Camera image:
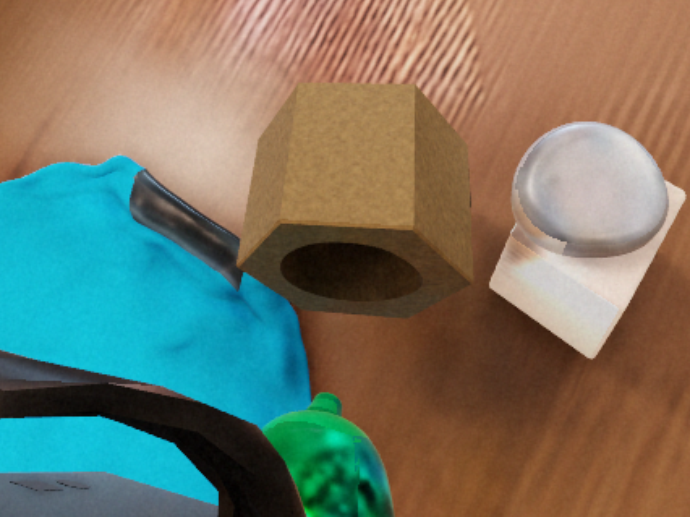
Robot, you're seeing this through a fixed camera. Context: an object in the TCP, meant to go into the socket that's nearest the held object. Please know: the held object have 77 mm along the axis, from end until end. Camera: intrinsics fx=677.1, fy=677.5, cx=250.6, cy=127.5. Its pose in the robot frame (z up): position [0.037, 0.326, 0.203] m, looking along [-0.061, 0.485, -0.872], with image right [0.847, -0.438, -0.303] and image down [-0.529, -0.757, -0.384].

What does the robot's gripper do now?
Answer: Tilt the object's tail end 3° right and 3° closer to the camera, pivoting on its leading end. Shift the object 3 mm right and 4 mm farther from the camera. Then push it straight in.
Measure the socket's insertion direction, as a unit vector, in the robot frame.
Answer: [0.51, 0.82, -0.25]
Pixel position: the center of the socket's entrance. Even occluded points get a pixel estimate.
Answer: [350, 275]
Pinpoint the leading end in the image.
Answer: [328, 394]
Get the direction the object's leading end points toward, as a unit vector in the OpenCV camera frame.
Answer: [0.19, -0.82, 0.54]
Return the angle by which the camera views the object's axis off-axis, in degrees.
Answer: 77°
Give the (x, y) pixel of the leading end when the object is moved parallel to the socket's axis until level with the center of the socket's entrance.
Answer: [338, 265]
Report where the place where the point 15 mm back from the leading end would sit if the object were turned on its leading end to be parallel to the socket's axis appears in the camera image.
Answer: [321, 485]
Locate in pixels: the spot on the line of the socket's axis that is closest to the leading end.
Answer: [341, 402]
